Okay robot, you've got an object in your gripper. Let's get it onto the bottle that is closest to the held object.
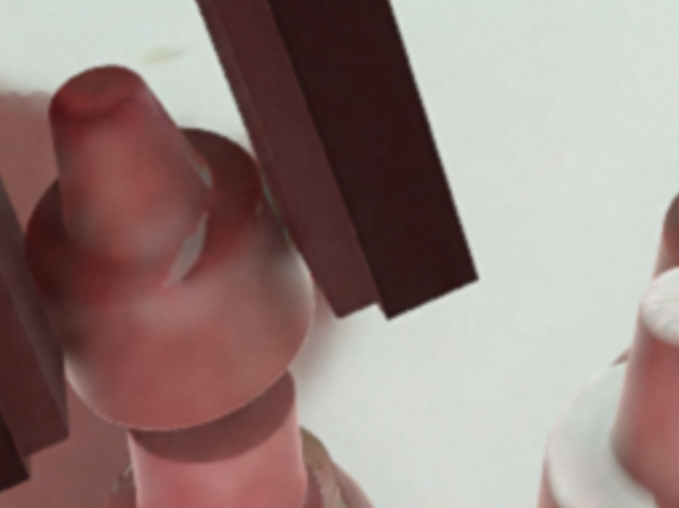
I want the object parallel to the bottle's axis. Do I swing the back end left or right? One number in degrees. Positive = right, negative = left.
+10
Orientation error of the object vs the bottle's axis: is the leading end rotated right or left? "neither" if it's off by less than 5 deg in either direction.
Right
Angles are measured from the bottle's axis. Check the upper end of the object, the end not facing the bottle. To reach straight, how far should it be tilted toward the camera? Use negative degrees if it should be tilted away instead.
-5°
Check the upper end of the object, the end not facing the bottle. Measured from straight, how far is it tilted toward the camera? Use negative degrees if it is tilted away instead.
5°
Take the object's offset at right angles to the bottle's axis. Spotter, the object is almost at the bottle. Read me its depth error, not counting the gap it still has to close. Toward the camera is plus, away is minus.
-2.2 mm
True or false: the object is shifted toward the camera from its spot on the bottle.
False
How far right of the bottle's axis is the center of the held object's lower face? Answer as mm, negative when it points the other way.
-0.6
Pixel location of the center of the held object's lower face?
(193, 330)
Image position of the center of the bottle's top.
(211, 399)
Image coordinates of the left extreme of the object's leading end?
(68, 367)
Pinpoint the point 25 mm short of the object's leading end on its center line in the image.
(97, 100)
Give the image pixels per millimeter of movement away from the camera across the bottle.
9.3
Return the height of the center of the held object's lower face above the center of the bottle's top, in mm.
5.5 mm
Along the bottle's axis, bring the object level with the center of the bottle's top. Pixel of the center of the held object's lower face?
(200, 381)
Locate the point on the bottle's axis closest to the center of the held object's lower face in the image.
(204, 348)
